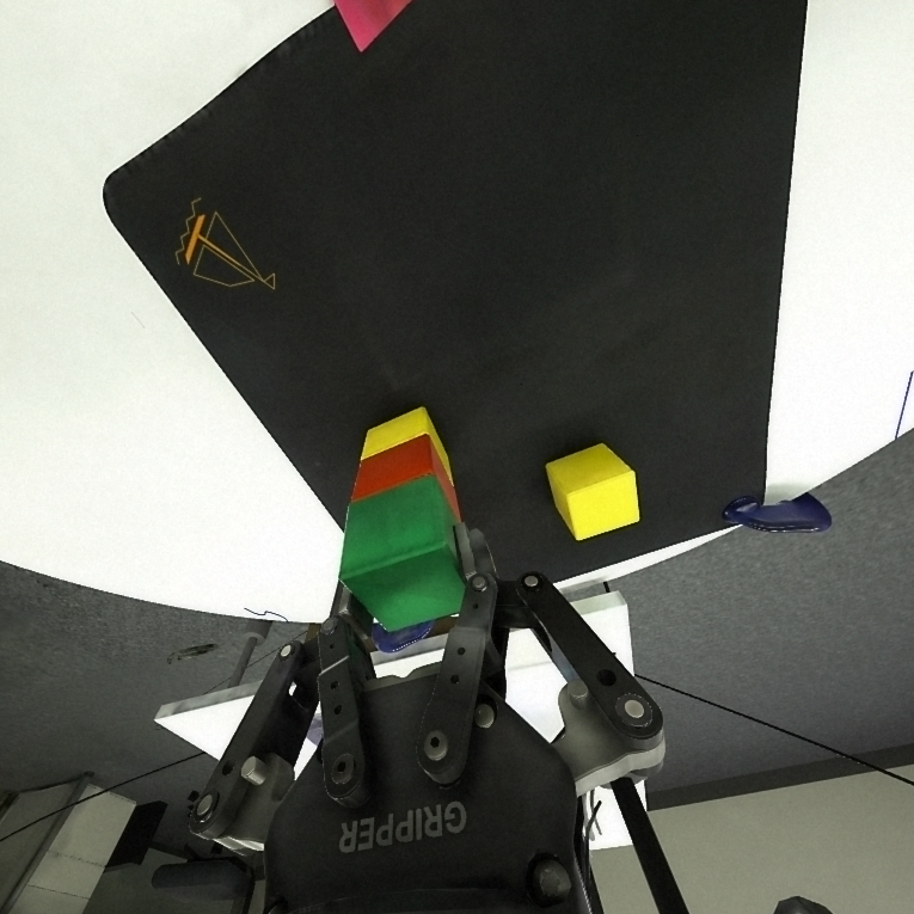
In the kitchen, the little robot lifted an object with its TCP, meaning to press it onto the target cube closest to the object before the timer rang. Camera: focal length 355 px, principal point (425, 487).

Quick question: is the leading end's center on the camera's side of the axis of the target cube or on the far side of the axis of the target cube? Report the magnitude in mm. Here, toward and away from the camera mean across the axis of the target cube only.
2.9 mm to the camera's side

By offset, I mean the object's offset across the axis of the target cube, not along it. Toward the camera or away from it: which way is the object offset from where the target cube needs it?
Toward

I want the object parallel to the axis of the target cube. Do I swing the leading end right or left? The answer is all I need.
Right

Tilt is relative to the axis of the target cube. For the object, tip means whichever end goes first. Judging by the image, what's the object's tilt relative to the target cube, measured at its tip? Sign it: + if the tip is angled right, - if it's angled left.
-2°

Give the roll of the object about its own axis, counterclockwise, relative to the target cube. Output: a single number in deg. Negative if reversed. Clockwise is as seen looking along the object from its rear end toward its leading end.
-1

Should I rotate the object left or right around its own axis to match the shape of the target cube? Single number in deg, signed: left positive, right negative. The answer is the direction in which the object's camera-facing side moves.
1

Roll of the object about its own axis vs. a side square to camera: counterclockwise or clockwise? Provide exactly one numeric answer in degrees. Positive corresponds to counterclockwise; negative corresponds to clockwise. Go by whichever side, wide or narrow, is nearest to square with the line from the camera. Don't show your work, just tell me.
21

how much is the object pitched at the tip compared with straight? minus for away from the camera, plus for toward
+6°

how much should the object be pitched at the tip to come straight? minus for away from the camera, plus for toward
-6°
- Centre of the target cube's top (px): (408, 519)
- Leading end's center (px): (408, 518)
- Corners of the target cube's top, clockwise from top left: (350, 502), (431, 470), (463, 534), (389, 560)
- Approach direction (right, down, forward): [-0.04, -0.53, 0.84]
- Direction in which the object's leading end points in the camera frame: [-0.07, -0.61, 0.79]
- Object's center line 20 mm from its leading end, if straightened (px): (408, 542)
